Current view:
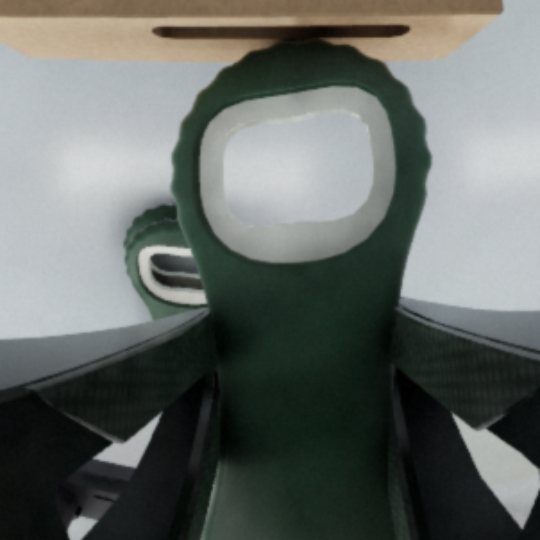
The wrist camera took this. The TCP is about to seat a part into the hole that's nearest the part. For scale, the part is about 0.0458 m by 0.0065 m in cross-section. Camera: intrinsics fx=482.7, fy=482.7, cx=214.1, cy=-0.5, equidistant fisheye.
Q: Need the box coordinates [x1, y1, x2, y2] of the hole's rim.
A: [151, 24, 408, 38]
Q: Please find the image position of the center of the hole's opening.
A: (281, 32)
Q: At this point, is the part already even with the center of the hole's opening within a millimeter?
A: yes
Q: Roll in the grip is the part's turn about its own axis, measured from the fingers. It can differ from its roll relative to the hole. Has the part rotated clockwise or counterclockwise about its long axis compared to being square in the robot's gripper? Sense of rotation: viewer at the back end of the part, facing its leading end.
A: counterclockwise
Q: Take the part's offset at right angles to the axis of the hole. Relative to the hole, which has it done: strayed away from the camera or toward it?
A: away
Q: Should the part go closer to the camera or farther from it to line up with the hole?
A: Closer
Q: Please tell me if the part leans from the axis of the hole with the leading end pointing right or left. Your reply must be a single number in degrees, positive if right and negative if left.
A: -6
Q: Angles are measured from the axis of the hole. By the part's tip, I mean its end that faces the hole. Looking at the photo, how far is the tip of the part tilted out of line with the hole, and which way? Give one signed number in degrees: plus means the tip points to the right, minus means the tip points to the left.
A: -6°
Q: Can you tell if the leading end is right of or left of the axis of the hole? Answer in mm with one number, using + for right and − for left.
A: 0.3
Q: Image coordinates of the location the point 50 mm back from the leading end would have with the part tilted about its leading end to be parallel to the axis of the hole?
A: (277, 311)
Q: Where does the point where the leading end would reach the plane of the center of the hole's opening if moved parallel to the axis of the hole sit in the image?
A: (283, 39)
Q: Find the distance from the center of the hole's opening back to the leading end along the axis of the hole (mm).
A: 0.6 mm
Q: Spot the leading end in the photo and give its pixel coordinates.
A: (283, 42)
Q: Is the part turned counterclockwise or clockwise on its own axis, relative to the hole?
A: counterclockwise
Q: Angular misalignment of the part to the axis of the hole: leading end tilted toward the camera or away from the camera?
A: away
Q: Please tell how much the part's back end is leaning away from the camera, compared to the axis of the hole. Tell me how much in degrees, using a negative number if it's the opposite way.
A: -12
